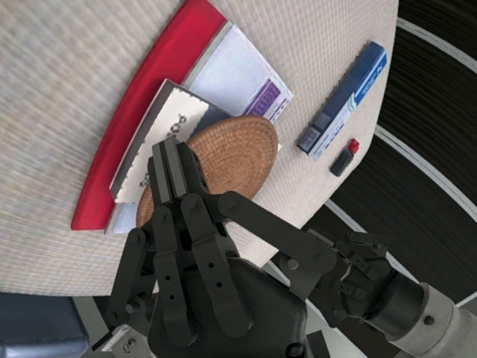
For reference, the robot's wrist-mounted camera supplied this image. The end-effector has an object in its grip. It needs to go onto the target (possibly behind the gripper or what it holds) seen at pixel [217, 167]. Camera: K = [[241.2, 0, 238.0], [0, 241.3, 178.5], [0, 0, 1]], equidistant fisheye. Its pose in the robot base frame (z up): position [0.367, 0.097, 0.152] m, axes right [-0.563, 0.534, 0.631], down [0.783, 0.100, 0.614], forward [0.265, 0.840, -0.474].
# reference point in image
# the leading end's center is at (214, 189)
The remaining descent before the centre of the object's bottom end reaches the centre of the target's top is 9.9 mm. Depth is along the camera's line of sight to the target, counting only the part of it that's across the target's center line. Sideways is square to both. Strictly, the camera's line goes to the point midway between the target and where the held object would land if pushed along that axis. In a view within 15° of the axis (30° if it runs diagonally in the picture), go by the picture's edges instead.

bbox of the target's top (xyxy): [113, 85, 283, 206]
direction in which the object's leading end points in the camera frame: [-0.65, -0.63, 0.42]
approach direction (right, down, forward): [-0.63, -0.61, 0.47]
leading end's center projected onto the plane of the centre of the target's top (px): (208, 182)
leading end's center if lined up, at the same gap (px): (223, 173)
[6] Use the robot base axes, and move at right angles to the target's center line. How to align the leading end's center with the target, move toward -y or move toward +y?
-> -y
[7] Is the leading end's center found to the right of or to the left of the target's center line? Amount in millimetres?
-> left, 15.9 mm
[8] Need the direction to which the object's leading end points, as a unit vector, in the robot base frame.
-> [-0.01, -0.06, -1.00]
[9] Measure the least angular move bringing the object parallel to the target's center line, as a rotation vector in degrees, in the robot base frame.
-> [3, -1, 0]
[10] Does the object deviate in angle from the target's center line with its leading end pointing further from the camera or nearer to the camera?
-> nearer
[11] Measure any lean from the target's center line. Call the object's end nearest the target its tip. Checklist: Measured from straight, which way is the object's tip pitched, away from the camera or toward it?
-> The tip is pitched 3° toward the camera.
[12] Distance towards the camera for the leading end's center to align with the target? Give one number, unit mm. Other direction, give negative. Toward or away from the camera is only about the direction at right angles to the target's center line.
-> 9.1
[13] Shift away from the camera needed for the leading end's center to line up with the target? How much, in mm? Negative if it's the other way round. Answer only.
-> -9.1
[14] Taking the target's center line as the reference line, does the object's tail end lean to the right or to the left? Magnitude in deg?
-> right, 1°
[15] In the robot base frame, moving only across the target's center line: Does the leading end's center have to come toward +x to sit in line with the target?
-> no
